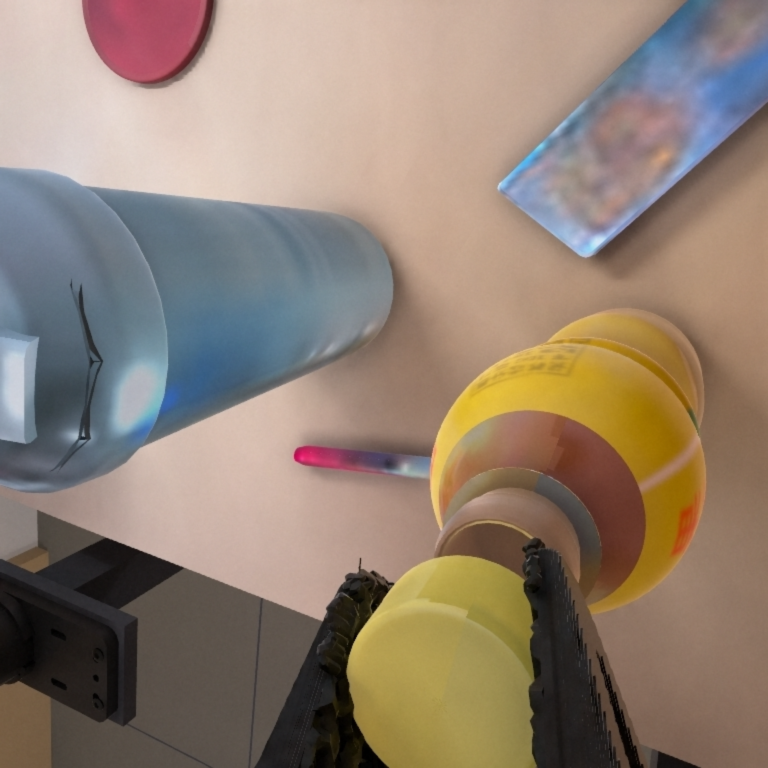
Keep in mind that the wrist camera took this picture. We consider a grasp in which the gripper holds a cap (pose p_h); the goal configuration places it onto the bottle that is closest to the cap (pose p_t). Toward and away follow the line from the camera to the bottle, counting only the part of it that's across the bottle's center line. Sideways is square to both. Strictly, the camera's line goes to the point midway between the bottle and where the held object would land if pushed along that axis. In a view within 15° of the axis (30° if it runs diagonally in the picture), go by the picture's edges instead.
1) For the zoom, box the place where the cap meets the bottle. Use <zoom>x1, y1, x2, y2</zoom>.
<zoom>320, 358, 730, 768</zoom>
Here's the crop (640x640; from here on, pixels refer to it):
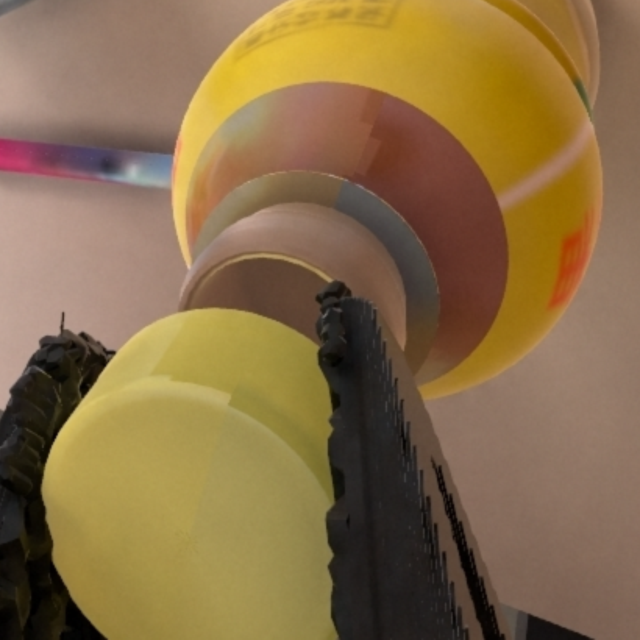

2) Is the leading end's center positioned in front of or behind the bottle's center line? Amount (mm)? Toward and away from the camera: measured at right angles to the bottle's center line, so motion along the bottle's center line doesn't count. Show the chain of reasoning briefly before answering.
Leading end at [233, 448], bottle at [275, 346]
Gap along the axis ≈ 18.3 mm
Pushed straight on, it lands at [282, 368]
Its miss has a component of 14.0 px away from the viewer
Scale that way ≈ 7.34 px/mm
Offset = 14.0 / 7.34 = 1.9 mm
So: behind, 1.9 mm

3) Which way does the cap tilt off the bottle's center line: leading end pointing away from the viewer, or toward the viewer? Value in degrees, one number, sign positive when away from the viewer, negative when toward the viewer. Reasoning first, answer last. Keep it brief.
Leading end at [233, 448]
10 mm back along its center line: [208, 500]
If it were straight, that would be at [201, 503]
The difference has a component of 6.3 px toward the viewer
At about 8.58 px/mm, that's 6.3 / 8.58 = 0.7 mm
Its rear end leans asin(0.7 / 10) = 4° that way, so its leading end points away from the viewer
So: 4
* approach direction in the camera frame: [0.42, -0.19, 0.89]
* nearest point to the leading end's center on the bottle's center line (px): [225, 424]
